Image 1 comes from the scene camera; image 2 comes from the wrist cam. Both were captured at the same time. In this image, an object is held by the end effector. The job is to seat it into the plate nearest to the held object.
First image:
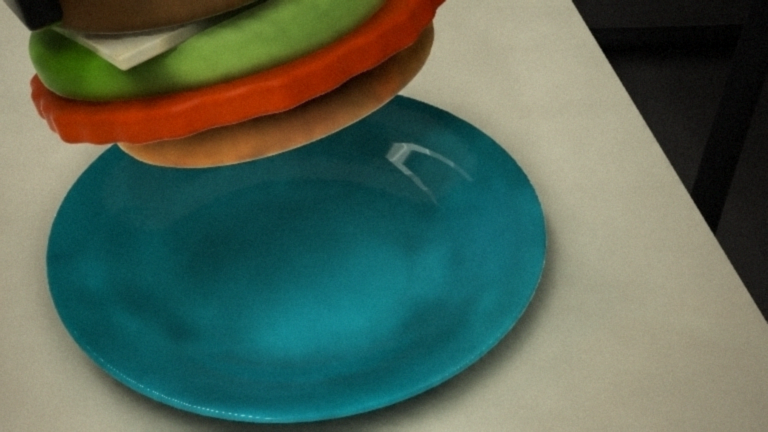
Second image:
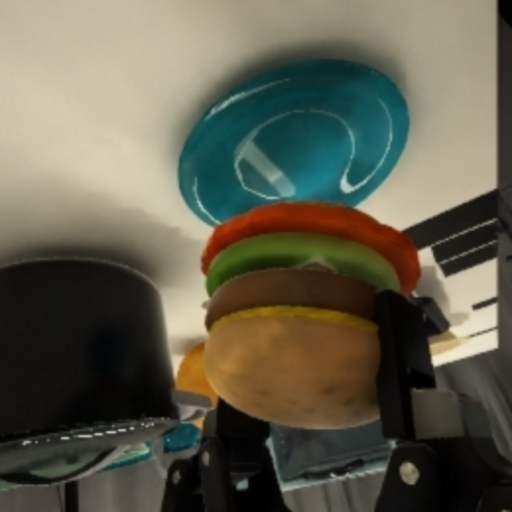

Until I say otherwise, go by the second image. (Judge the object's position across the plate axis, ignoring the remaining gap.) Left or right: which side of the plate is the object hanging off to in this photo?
left

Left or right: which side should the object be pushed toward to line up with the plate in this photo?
right

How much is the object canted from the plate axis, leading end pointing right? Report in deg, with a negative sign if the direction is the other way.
18

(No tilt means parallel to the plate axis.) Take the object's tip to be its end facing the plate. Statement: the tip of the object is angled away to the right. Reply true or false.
true

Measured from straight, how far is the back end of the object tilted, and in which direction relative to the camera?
9°, toward the camera

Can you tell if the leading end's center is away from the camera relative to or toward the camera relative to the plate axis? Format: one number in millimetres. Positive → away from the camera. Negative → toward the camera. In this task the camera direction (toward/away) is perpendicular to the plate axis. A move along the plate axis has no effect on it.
0.9

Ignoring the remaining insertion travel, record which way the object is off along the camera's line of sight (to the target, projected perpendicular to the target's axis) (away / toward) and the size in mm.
Away, 0.9 mm
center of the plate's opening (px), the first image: (291, 238)
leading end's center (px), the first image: (279, 92)
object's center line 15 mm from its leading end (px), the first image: (252, 19)
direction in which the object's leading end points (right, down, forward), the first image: [0.30, 0.85, 0.44]
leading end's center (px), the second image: (314, 247)
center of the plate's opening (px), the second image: (294, 177)
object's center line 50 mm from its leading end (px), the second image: (306, 374)
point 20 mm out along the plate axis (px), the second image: (306, 214)
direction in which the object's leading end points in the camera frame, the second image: [0.12, -0.86, 0.50]
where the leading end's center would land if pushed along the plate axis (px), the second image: (292, 179)
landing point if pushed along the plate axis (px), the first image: (286, 241)

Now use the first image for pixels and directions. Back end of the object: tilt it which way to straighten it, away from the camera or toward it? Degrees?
Toward the camera, 12°

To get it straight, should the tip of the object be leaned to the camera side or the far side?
Lean it 12° to the far side.

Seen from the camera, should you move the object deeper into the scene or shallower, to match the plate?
Deeper

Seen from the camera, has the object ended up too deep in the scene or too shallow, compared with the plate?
Too shallow
